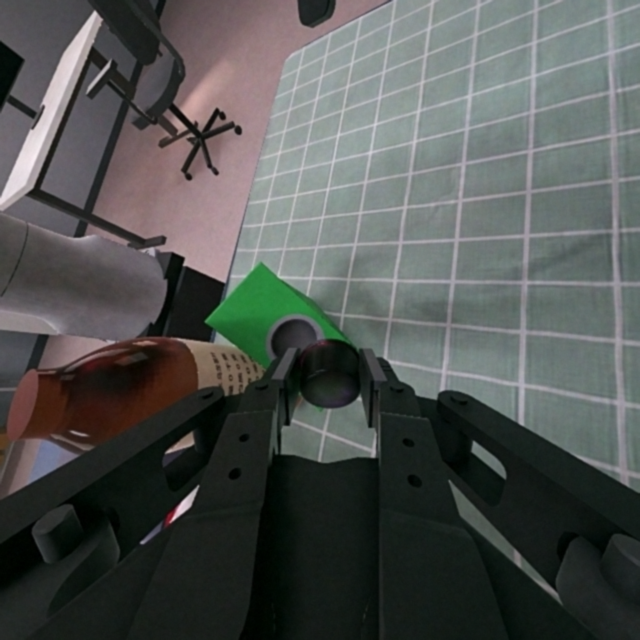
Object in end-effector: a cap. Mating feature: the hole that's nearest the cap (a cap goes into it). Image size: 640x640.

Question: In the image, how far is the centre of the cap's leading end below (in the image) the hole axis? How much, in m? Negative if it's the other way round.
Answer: 0.0035

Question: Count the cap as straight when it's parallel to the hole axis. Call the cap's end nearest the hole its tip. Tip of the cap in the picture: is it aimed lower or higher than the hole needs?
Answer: higher

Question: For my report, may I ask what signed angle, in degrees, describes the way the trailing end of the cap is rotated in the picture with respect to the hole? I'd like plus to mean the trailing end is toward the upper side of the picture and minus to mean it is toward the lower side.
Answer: -32°

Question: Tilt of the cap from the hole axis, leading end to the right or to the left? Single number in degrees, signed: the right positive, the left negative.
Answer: 13

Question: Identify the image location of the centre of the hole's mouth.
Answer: (296,343)

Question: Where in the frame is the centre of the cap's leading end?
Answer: (329,360)

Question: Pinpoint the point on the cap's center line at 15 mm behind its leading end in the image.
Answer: (329,382)

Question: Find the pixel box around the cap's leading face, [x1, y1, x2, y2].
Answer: [300, 338, 359, 380]

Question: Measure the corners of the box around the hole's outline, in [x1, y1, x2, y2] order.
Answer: [270, 319, 320, 368]

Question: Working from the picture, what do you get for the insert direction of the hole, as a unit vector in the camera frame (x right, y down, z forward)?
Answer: [-0.22, -0.07, 0.97]

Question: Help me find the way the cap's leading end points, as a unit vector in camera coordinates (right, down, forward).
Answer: [0.03, -0.59, 0.81]

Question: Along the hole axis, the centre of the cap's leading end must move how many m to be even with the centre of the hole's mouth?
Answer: Unclear when looking along the axis: probably 0.0290 to 0.0460 m. A side view would help.

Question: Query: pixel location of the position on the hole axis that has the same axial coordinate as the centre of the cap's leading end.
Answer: (304,355)

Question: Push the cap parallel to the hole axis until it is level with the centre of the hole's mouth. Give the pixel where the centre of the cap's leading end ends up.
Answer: (316,347)
